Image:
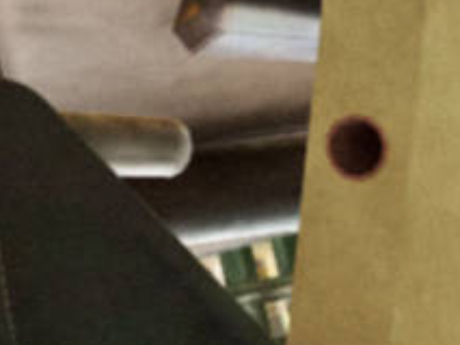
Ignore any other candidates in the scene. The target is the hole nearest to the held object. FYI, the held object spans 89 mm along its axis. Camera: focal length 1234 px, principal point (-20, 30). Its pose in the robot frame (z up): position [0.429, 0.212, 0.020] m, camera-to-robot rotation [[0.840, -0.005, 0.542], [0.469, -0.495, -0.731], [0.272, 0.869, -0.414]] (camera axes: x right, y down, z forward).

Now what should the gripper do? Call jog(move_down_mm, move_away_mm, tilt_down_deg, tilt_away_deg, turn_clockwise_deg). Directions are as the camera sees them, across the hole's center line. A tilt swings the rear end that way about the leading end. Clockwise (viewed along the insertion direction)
jog(-0.1, 1.8, 2, -1, 0)
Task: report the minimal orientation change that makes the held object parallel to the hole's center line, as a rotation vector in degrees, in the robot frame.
[0, 2, 0]
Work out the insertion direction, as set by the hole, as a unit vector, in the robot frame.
[0.99, -0.14, 0.00]
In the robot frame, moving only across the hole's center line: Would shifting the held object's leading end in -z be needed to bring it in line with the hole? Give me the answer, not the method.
yes
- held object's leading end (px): (168, 147)
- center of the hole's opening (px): (355, 146)
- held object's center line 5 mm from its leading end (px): (130, 145)
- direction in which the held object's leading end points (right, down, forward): [0.78, 0.09, 0.62]
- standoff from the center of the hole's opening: 32.8 mm
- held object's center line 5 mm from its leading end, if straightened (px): (130, 146)
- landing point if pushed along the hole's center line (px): (370, 148)
